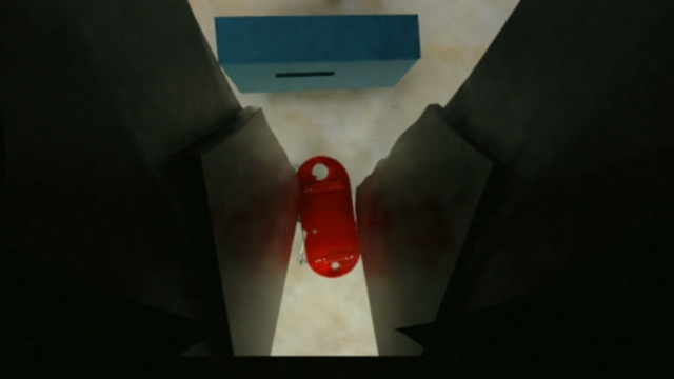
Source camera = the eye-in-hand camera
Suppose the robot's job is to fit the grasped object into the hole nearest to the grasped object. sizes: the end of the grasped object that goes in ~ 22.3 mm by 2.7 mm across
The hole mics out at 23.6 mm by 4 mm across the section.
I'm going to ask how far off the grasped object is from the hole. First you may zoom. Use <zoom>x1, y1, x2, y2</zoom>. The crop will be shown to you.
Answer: <zoom>110, 9, 480, 379</zoom>
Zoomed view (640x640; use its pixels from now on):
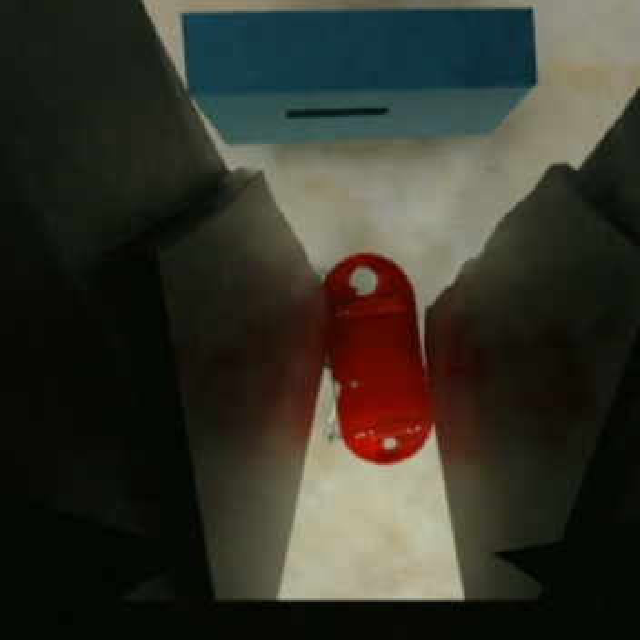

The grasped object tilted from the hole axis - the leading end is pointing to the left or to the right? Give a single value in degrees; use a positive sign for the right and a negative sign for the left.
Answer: -5

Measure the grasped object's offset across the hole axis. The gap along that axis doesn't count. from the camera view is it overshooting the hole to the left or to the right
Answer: to the right

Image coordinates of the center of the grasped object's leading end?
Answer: (359, 253)

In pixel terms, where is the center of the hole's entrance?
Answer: (337, 112)

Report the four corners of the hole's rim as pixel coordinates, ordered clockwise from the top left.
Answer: (284, 110), (389, 107), (387, 114), (286, 118)

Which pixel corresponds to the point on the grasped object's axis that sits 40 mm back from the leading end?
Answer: (386, 424)

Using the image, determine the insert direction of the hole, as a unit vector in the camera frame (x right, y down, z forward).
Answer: [-0.08, -1.00, -0.03]

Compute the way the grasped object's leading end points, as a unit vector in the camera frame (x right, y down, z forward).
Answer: [-0.16, -0.99, -0.02]

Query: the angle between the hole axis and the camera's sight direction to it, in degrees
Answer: 68 degrees

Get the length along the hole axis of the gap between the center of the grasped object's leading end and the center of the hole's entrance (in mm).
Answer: 32.8 mm

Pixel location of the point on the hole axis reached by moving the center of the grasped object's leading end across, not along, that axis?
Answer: (348, 255)

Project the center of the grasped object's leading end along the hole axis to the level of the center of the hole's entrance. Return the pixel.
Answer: (347, 110)
